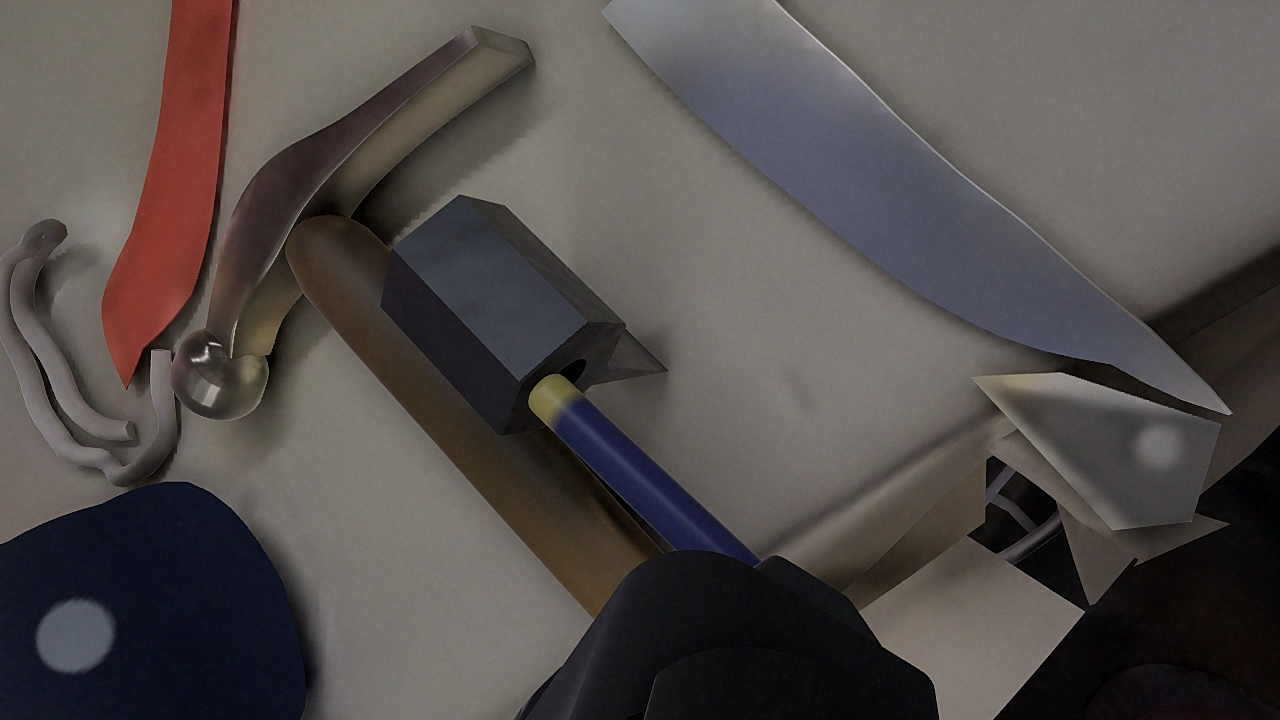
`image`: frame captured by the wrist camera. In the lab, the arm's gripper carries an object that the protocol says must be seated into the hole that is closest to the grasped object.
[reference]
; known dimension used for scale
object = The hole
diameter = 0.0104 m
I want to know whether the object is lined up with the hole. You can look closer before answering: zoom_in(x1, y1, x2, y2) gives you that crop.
zoom_in(450, 300, 690, 540)
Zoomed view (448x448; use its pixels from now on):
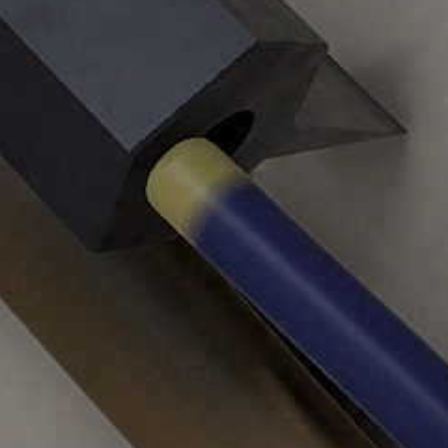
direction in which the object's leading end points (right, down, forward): [-0.70, -0.62, 0.37]
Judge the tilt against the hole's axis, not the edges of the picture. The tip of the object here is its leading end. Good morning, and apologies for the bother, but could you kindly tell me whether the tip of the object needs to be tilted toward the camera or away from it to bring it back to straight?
Toward
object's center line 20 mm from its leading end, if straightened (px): [321, 320]
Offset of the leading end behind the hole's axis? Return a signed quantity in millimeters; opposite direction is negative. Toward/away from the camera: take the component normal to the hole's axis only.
-9.7
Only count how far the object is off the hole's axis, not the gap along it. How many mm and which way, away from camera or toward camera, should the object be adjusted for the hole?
9.7 mm away from the camera.
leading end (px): [173, 165]
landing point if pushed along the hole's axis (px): [161, 153]
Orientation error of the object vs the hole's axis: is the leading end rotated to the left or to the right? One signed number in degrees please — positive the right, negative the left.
-3
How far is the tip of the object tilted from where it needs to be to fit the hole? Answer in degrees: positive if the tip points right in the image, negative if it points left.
-3°
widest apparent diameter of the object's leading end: 86 px
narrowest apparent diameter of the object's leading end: 36 px
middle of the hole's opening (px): [214, 149]
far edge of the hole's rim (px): [226, 161]
